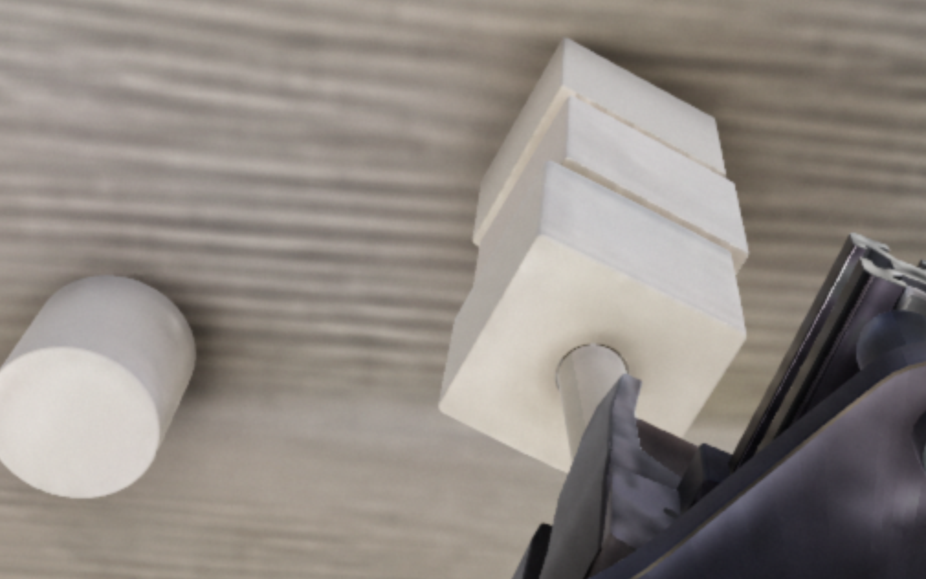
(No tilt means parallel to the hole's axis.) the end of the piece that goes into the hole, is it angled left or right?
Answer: left
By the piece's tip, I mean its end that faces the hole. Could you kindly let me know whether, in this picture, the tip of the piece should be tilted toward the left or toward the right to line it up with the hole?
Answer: The tip should be tilted toward the right.
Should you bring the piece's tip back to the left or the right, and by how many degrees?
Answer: The right, 5°
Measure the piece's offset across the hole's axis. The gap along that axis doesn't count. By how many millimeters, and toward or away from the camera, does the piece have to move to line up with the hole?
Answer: 2.5 mm away from the camera.
